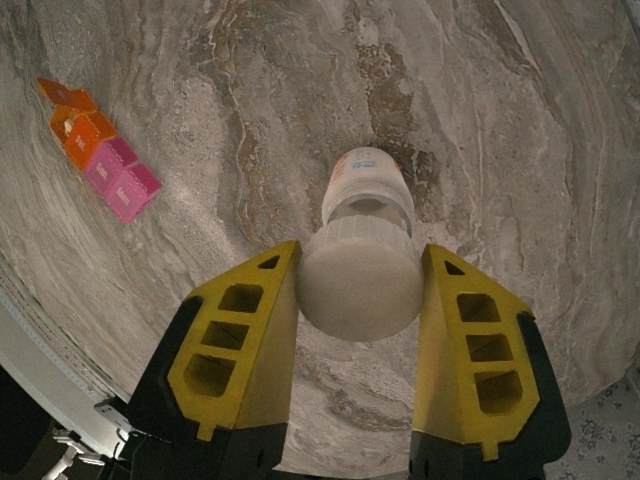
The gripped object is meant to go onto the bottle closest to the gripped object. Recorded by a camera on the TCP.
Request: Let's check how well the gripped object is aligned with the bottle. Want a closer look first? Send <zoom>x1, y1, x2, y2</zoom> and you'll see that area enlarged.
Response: <zoom>270, 140, 490, 360</zoom>
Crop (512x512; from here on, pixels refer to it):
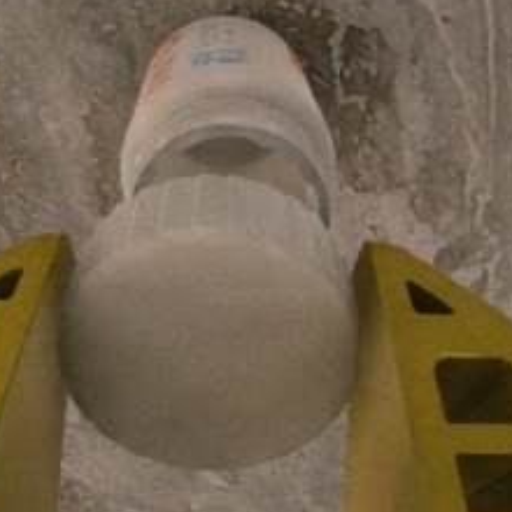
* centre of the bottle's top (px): (230, 221)
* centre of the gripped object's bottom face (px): (211, 303)
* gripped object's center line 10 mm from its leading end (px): (209, 343)
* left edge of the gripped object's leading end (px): (74, 301)
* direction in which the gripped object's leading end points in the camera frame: [0.14, -0.46, 0.88]
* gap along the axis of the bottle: 23.3 mm
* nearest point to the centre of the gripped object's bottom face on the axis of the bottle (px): (231, 292)
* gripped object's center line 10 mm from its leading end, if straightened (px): (210, 342)
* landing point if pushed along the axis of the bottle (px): (213, 230)

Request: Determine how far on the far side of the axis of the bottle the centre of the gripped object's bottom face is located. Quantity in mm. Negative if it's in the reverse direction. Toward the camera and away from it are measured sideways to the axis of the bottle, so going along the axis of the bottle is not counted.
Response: 1.9
